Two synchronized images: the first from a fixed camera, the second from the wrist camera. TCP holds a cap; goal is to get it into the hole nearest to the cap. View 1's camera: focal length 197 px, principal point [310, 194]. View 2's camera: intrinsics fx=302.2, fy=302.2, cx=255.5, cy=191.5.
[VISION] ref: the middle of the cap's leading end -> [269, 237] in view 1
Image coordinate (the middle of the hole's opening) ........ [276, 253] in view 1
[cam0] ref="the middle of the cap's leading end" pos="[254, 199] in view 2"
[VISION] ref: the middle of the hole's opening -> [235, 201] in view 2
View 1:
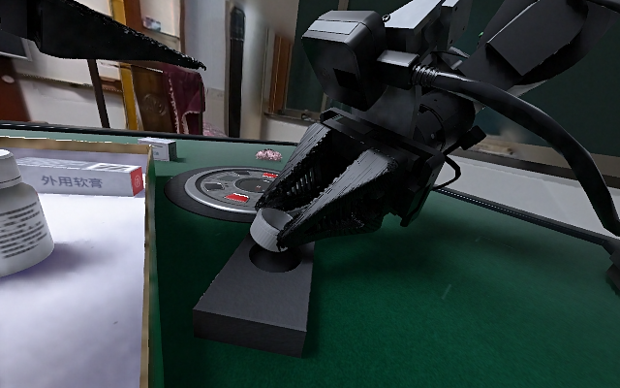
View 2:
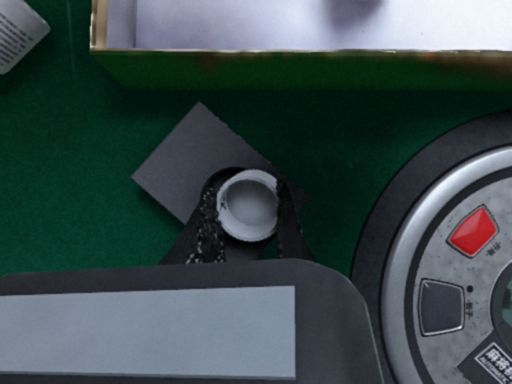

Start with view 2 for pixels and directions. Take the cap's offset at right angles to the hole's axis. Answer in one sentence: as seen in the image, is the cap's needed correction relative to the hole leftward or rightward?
Its needed correction is leftward.
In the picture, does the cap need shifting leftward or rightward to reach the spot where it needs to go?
It needs shifting leftward.
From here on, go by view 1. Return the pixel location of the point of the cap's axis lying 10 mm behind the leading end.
[276, 226]
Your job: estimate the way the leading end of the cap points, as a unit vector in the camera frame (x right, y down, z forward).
[-0.50, 0.82, 0.27]
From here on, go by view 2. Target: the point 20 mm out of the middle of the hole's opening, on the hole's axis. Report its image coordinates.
[233, 201]
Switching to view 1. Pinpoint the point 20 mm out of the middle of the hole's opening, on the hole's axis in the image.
[279, 228]
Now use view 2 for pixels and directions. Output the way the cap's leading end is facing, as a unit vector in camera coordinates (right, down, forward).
[0.17, -0.26, 0.95]
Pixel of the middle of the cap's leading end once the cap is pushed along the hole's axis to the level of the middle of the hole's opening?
[254, 199]
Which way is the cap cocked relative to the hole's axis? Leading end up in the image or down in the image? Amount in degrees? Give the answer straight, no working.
17 degrees up
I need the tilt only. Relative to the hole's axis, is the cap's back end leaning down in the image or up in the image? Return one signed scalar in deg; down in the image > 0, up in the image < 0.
17
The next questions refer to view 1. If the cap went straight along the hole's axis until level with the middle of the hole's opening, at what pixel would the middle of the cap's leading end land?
[268, 245]
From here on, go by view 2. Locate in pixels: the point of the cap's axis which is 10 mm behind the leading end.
[250, 205]
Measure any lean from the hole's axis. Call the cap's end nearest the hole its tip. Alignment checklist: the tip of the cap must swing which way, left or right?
left
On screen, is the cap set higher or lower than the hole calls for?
higher
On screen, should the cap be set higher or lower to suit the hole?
lower
